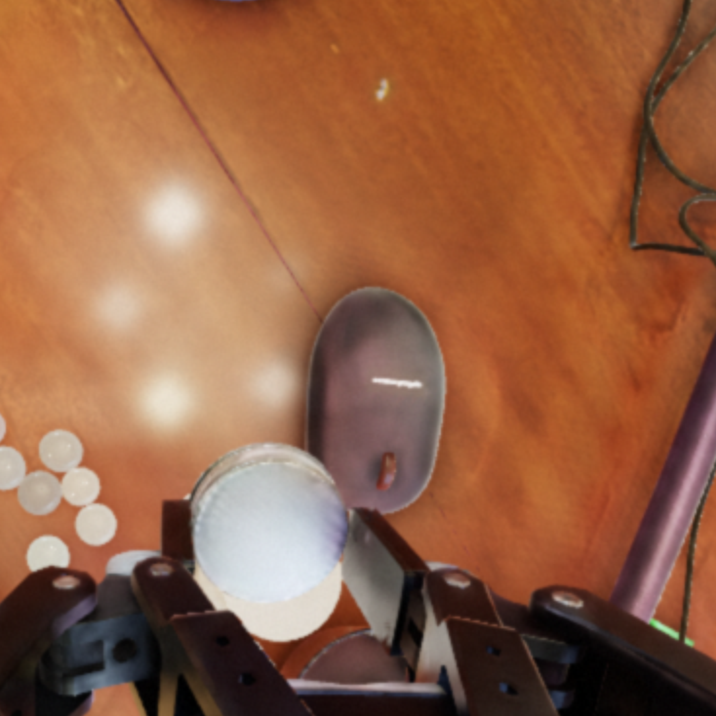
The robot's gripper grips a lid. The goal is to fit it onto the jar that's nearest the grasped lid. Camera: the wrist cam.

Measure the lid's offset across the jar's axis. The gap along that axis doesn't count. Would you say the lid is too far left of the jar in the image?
Yes
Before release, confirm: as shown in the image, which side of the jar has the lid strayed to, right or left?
Left
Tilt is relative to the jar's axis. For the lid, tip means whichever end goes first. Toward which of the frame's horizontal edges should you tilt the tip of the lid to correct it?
Toward the bottom edge
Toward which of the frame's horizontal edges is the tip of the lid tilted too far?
Toward the top edge
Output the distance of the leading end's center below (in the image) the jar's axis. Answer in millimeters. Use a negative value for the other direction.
-20.5
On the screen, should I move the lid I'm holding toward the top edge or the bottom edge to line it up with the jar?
bottom
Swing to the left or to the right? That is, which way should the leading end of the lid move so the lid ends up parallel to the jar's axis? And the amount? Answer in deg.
left, 3°
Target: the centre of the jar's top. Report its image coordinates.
(282, 578)
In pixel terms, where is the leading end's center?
(262, 516)
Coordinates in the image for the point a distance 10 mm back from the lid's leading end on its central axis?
(269, 532)
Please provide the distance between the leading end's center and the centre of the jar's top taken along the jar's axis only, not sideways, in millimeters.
13.6 mm
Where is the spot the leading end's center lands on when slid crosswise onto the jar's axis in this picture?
(295, 588)
